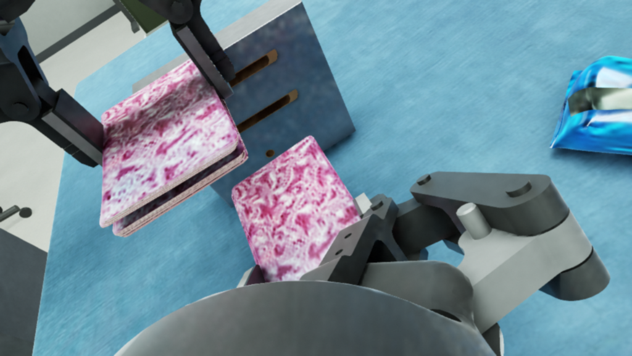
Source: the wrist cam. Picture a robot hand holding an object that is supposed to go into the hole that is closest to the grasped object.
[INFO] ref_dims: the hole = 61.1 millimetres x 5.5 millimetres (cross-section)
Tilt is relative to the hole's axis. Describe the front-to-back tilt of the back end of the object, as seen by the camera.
Leaning away from the camera
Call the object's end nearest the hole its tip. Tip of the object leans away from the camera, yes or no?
No
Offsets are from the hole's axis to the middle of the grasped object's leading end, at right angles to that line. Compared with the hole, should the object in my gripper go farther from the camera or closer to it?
It should go closer to the camera.
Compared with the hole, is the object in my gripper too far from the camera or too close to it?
It's too far from the camera.
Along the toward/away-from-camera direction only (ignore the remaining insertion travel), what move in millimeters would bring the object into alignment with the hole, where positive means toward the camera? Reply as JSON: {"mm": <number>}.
{"mm": 10}
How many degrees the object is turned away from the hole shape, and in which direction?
5° counterclockwise
